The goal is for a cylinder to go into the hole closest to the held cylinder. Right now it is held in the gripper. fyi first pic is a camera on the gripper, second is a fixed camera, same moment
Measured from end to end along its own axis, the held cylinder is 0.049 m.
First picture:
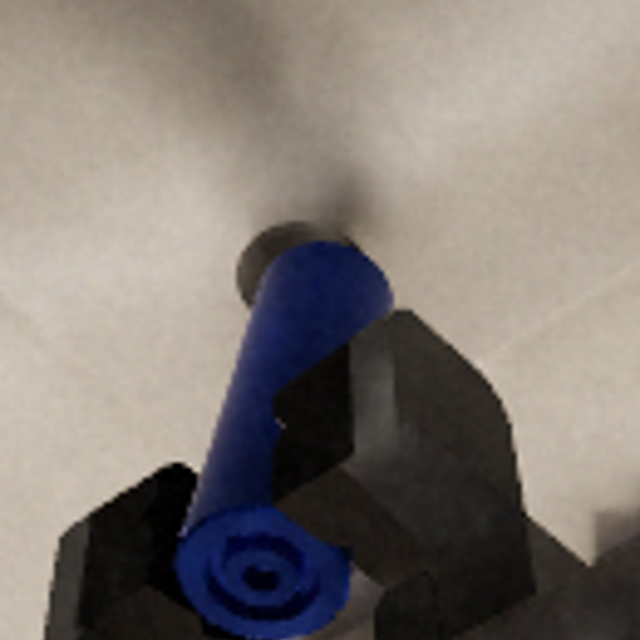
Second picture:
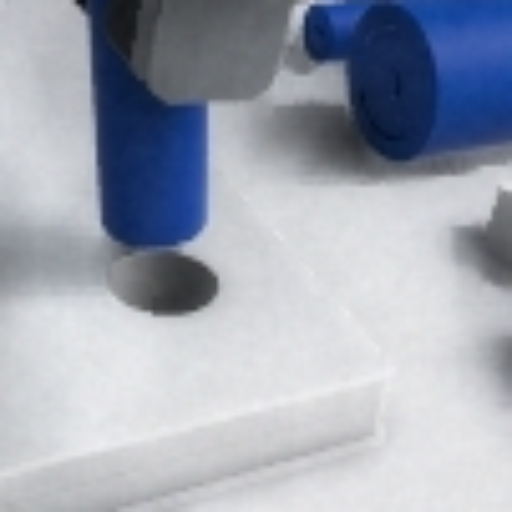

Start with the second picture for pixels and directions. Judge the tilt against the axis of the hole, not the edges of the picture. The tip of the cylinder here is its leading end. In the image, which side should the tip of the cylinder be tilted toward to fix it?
Left
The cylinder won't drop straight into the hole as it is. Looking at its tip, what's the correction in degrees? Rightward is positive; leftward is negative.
-5.2°
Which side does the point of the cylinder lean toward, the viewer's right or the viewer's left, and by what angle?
The viewer's right, 5.2°
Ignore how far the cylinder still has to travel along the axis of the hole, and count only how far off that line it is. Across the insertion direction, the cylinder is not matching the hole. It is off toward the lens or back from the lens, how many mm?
Back from the lens, 4.0 mm.
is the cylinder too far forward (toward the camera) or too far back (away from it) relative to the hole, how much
too far back, 4.0 mm
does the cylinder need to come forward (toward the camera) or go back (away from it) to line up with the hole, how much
forward, 4.0 mm
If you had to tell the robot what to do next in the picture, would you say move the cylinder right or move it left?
I'd say move it right.
